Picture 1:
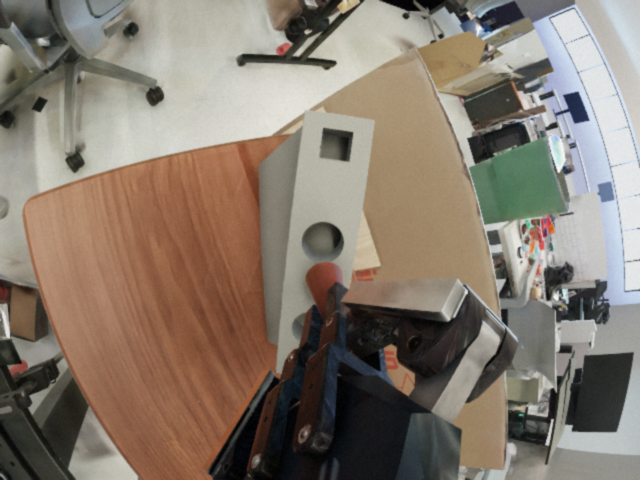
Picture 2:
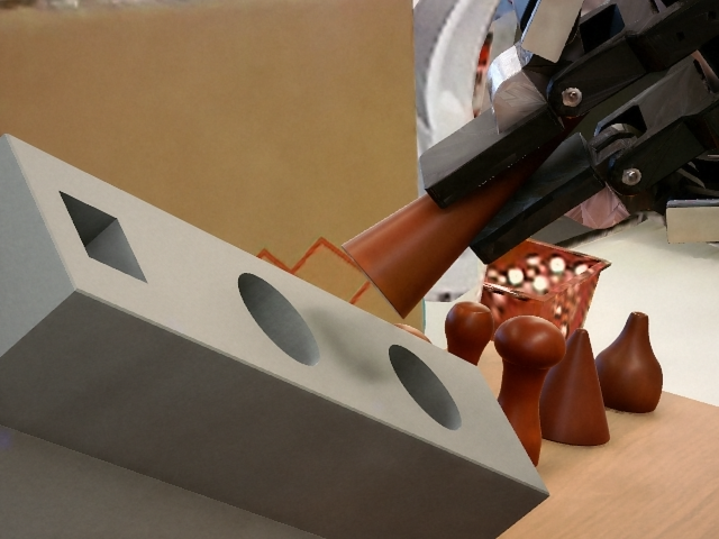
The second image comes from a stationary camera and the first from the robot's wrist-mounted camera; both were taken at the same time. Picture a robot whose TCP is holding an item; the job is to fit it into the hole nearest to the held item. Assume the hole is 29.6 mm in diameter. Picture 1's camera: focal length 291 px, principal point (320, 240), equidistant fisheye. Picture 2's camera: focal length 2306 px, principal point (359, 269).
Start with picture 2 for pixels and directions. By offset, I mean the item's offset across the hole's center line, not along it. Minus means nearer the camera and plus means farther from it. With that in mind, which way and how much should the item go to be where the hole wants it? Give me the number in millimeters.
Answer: -17.1 mm

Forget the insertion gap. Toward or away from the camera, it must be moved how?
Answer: Toward the camera

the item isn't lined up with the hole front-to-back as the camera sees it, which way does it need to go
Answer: forward, toward the camera

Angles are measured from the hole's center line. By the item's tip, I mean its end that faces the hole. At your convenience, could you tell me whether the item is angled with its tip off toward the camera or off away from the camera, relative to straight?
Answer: Toward

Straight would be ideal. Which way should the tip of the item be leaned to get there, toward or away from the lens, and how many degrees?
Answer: Away from the lens, 18°

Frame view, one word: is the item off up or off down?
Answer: down

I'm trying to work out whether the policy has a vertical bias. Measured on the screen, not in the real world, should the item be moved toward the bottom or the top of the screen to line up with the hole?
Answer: Top
